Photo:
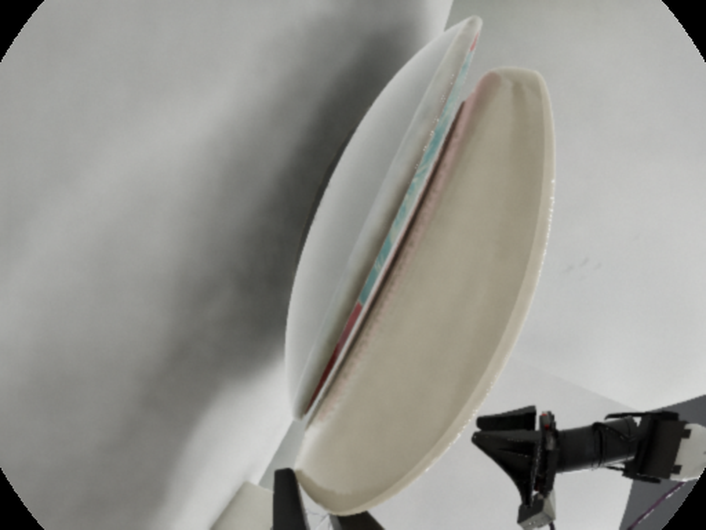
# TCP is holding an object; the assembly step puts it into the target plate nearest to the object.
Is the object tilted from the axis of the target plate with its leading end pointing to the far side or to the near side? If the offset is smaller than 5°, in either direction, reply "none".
none
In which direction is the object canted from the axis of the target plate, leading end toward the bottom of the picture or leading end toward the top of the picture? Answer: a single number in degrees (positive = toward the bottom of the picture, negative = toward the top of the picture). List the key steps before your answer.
Leading end at [386, 267]
20 mm back along its center line: [422, 284]
If it were straight, that would be at [422, 284]
The difference has a component of 0.3 px toward the bottom of the picture
At about 2.01 px/mm, that's 0.3 / 2.01 = 0.1 mm
Its back end leans asin(0.1 / 20) = 0° that way
Final answer: 0
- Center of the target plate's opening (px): [400, 224]
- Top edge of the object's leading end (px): [453, 118]
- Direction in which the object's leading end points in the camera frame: [-0.89, -0.43, 0.11]
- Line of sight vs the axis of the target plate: 89°
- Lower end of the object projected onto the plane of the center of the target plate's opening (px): [380, 264]
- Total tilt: 0°
